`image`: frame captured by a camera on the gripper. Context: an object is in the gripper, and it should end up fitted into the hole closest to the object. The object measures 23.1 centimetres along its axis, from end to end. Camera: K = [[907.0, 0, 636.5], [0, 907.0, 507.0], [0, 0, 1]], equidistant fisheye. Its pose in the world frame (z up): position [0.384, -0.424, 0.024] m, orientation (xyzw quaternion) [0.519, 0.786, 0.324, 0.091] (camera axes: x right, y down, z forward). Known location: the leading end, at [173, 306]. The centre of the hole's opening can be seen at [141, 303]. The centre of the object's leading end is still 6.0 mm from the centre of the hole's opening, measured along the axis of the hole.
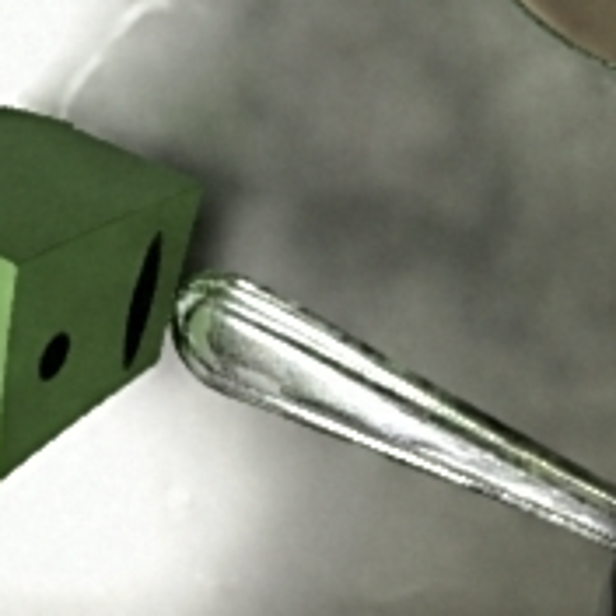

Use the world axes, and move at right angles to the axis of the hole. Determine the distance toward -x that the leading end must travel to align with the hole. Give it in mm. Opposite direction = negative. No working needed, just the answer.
-1.8
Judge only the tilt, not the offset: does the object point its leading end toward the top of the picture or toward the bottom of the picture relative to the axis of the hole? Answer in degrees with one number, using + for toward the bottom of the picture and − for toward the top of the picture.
0
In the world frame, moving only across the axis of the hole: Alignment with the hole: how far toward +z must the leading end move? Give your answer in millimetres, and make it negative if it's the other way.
0.8
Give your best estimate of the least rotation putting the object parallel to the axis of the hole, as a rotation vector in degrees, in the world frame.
[0, 0, 0]
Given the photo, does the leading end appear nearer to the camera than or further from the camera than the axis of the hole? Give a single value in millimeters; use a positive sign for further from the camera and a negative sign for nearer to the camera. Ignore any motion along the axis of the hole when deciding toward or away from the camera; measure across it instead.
-0.2
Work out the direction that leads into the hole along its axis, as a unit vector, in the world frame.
[0.00, -0.95, -0.31]
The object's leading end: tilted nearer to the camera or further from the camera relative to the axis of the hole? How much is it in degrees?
0 deg
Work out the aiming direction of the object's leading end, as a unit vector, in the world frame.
[-0.01, -0.95, -0.31]
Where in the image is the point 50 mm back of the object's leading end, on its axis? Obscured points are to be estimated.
[425, 429]
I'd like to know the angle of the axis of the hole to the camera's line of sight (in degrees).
65 deg
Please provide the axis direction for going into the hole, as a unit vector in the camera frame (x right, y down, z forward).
[-0.89, -0.43, -0.15]
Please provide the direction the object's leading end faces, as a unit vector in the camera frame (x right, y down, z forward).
[-0.89, -0.43, -0.15]
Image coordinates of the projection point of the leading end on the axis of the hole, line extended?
[168, 316]
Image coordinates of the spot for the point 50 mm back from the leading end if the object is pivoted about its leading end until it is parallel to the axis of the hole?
[426, 428]
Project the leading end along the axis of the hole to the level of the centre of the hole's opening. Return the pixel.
[146, 292]
